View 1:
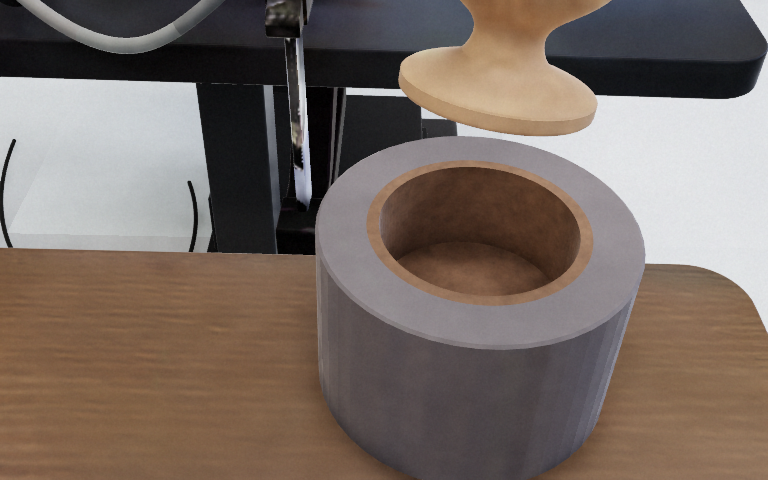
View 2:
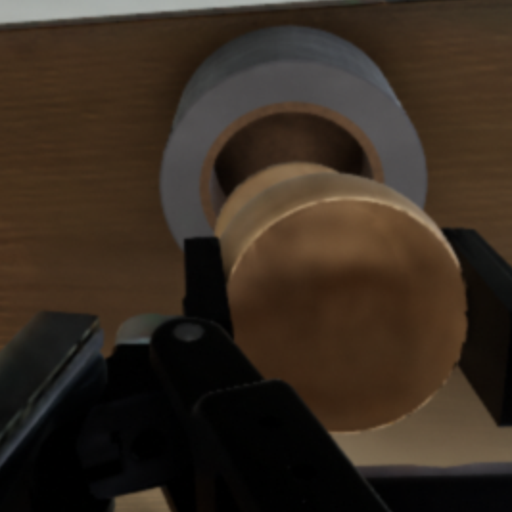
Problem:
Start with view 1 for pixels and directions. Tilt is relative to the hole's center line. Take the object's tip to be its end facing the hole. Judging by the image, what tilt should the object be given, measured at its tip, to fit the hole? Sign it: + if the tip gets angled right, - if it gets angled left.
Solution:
5°

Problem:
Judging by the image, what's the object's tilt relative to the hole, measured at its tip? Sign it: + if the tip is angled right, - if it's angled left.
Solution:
-5°

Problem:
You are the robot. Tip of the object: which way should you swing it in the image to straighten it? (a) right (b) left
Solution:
a

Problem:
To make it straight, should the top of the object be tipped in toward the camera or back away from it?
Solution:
It should be tipped 13 degrees in toward the camera.

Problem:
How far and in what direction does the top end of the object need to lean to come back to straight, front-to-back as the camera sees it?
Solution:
13° toward the camera
